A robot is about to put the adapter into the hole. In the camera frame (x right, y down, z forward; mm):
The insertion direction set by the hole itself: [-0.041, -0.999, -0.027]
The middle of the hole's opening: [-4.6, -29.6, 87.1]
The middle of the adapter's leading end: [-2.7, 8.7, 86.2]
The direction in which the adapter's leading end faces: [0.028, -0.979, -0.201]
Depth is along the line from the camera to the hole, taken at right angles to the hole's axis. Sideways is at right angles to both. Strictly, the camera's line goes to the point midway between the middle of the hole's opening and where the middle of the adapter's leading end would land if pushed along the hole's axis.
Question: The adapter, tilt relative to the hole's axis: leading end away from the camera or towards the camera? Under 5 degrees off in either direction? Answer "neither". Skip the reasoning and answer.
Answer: towards

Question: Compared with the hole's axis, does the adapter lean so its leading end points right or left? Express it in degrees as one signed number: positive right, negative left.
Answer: 4

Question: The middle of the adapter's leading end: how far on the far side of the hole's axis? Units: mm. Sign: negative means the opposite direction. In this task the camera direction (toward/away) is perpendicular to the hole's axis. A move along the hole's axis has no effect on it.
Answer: -2
